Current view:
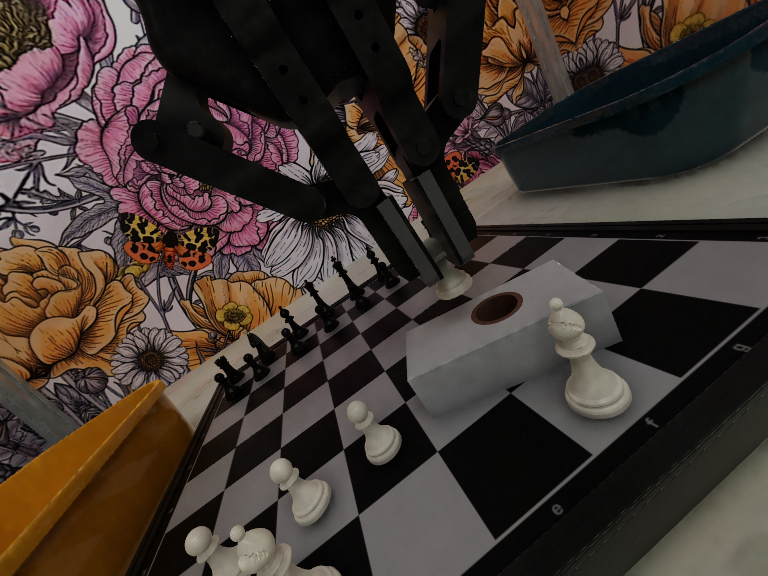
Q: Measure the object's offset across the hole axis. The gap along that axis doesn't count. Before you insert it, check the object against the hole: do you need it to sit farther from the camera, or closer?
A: Closer
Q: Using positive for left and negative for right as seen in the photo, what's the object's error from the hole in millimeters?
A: +11.1 mm
